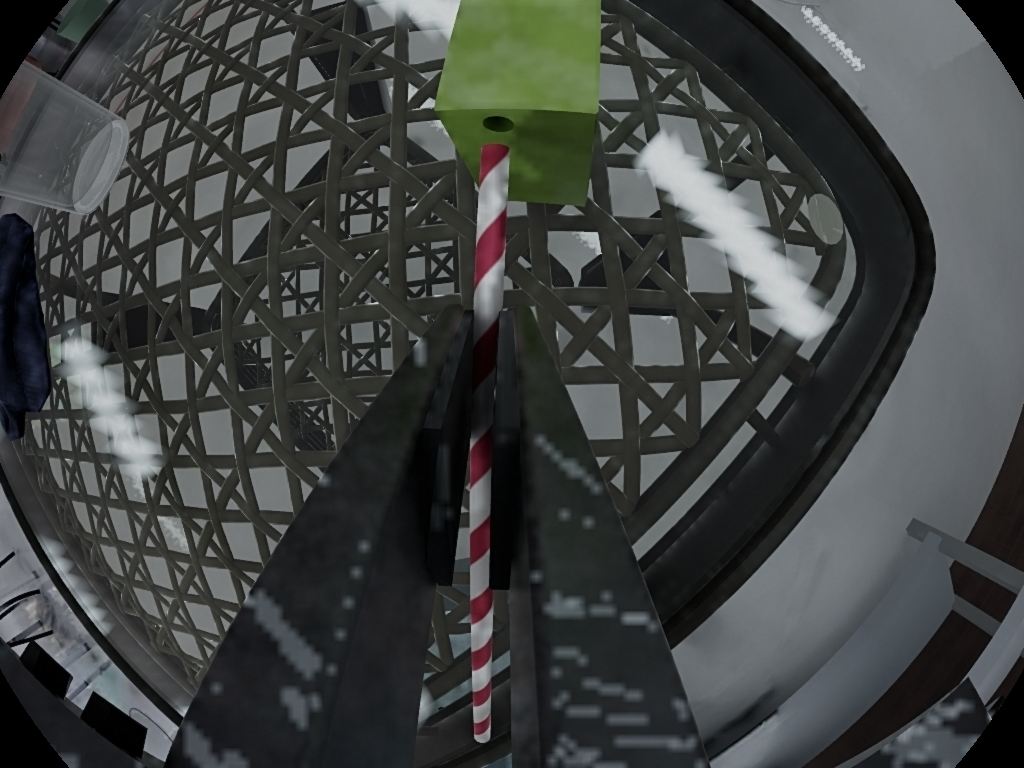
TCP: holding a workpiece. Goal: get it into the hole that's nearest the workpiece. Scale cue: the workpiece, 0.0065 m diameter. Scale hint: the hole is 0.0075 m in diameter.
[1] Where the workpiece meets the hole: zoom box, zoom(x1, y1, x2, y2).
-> zoom(440, 110, 590, 260)
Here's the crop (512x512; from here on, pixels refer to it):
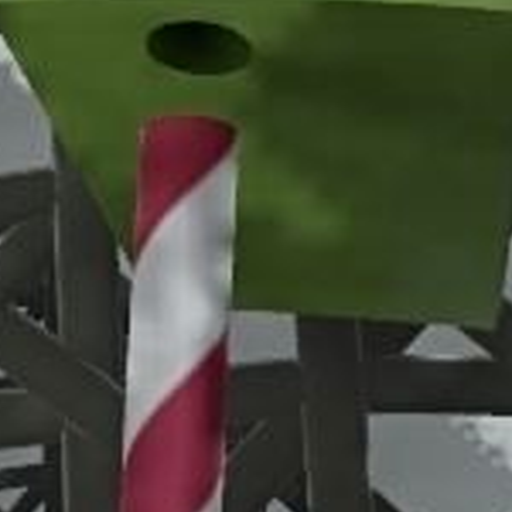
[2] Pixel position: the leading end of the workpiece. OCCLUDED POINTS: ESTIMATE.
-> (189, 132)
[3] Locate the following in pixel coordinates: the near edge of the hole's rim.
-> (203, 21)
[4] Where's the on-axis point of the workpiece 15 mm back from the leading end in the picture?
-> (178, 337)
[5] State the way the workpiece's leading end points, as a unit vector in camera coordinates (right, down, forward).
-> [0.04, -0.98, -0.19]
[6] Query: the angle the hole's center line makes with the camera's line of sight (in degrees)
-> 59.0
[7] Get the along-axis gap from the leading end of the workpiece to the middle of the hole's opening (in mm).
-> 7
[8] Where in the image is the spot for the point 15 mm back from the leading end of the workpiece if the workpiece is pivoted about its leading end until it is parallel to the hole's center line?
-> (163, 330)
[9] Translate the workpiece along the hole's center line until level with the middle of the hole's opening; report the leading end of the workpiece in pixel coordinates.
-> (201, 52)
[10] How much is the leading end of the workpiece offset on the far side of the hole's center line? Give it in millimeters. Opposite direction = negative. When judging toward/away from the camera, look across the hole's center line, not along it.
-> 0
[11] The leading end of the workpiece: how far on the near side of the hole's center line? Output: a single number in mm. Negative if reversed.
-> 0
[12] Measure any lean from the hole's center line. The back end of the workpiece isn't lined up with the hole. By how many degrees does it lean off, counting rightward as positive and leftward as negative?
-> +4.2°
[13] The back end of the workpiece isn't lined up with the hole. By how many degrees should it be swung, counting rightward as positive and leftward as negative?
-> -4.2°
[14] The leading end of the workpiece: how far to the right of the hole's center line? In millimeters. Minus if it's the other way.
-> 0
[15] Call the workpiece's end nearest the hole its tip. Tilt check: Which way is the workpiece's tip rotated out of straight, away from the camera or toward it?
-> The tip is rotated 5.4° toward the camera.
